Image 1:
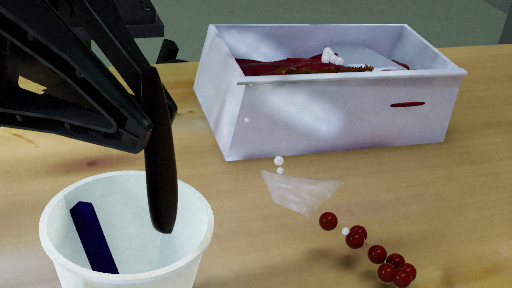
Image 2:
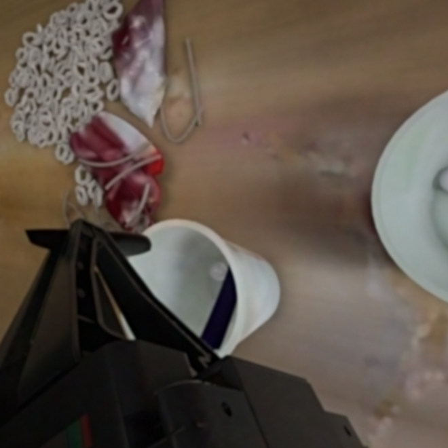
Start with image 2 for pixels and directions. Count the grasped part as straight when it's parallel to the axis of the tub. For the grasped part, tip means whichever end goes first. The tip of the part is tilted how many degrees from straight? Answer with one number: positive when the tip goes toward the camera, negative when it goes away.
-6°
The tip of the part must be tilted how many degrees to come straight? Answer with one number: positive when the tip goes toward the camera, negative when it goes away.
+6°
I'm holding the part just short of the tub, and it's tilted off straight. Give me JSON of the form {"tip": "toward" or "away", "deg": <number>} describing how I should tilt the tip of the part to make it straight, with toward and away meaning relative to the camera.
{"tip": "toward", "deg": 6}
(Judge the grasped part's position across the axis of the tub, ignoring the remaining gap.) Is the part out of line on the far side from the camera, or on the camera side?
On the far side from the camera, 7.4 mm.
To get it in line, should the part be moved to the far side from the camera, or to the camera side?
To the camera side, 7.4 mm.
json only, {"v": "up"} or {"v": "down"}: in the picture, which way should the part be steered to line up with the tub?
{"v": "down"}
